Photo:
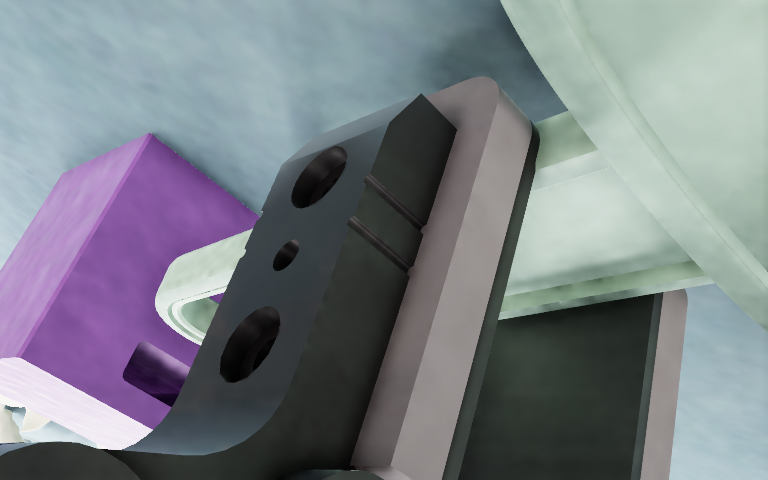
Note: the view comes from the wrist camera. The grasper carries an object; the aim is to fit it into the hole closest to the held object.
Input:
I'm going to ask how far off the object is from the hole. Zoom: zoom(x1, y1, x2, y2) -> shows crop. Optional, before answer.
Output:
zoom(0, 70, 410, 480)
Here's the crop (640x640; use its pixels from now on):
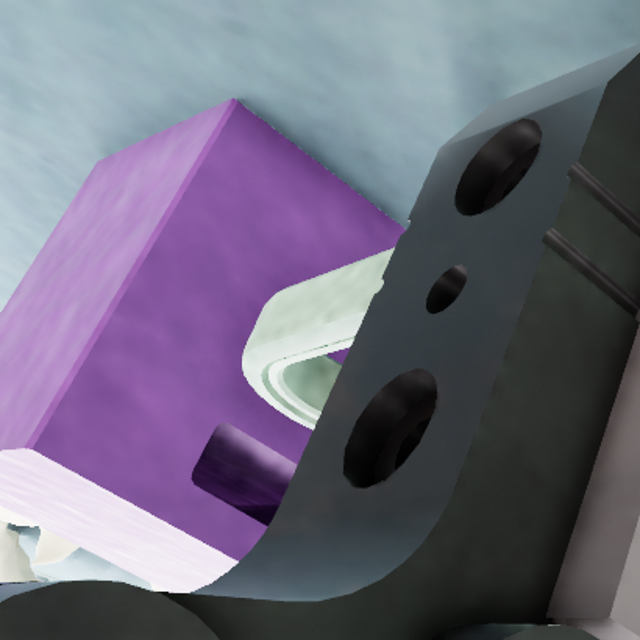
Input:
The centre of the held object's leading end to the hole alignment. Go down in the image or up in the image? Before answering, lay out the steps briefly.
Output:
Leading end at [295, 387], hole at [283, 495]
Gap along the axis ≈ 16.3 mm
Pushed straight in, it lands at [218, 397]
Its miss has a component of 102.8 px up in the image
Scale that way ≈ 9.31 px/mm
Offset = 102.8 / 9.31 = 11.0 mm
=> Down
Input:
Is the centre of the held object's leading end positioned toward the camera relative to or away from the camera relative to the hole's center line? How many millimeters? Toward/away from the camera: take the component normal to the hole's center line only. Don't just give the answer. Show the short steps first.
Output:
Leading end at [295, 387], hole at [283, 495]
Gap along the axis ≈ 16.3 mm
Pushed straight in, it lands at [218, 397]
Its miss has a component of 62.3 px toward the camera
Scale that way ≈ 8.46 px/mm
Offset = 62.3 / 8.46 = 7.4 mm
=> 7.4 mm toward
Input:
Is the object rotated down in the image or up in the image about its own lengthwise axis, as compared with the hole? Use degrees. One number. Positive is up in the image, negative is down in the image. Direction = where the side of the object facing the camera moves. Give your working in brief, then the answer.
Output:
Across its leading end, its midline runs from [282, 417] to [308, 357]
Matched to the hole, that would run from [282, 417] to [308, 358]
So it's rolled about 1° down in the image
=> -1
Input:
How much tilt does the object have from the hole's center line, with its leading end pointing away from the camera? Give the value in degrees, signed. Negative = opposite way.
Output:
-4
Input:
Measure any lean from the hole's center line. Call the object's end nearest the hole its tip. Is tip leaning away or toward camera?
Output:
toward
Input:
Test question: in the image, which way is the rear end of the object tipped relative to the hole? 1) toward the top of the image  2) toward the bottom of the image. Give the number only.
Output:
1
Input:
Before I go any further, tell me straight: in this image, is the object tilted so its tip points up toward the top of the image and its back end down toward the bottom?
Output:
No
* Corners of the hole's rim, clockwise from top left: [220, 417], [371, 509], [344, 570], [187, 480]
